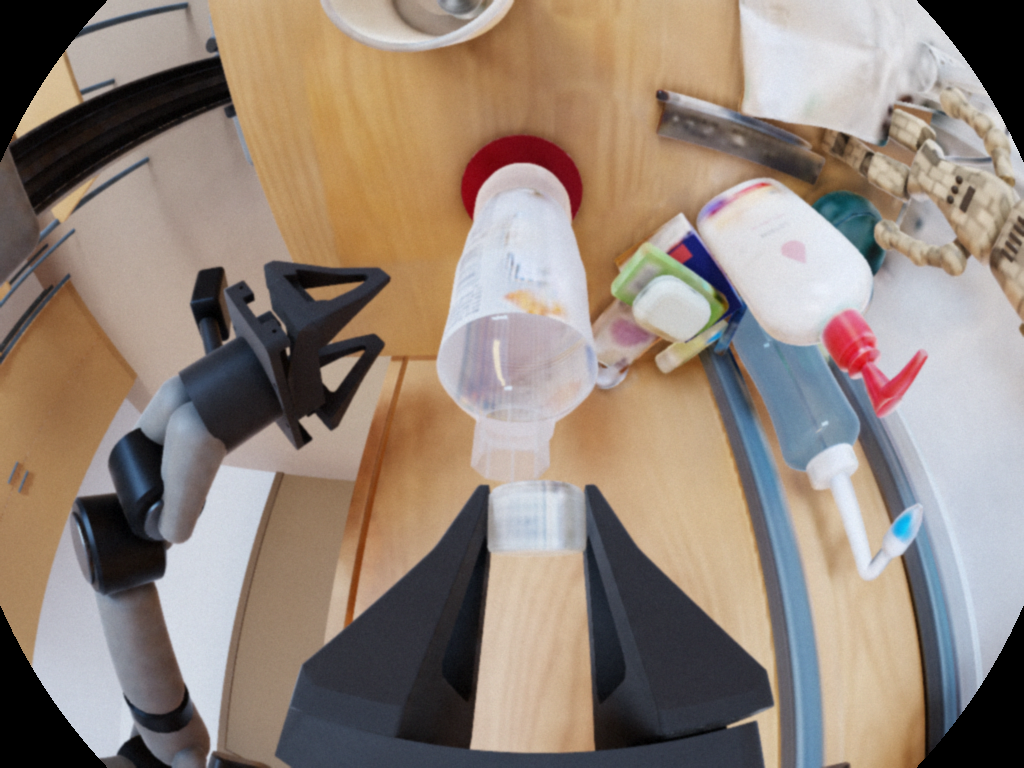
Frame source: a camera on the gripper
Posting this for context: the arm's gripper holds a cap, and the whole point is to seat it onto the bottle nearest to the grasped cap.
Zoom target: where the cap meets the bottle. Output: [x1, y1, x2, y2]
[400, 420, 620, 640]
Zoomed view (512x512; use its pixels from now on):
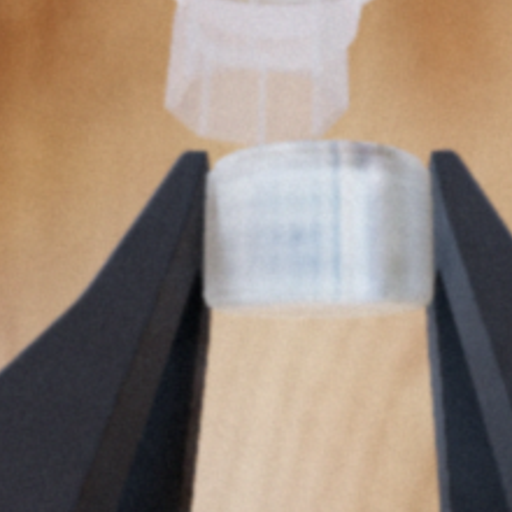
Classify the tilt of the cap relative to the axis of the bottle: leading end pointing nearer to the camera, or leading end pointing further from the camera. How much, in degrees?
nearer, 11°
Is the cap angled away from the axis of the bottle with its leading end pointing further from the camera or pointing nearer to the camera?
nearer
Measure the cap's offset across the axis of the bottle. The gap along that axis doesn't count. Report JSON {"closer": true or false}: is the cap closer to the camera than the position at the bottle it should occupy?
{"closer": false}
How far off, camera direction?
3.3 mm too far from the camera.
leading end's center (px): [318, 165]
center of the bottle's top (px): [255, 108]
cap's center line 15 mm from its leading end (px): [318, 278]
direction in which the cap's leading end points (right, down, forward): [0.01, -0.87, 0.50]
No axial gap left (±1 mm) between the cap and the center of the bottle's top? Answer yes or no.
no
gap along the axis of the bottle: 6.5 mm
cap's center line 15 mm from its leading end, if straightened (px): [317, 274]
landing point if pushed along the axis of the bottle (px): [318, 121]
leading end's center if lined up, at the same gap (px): [253, 153]
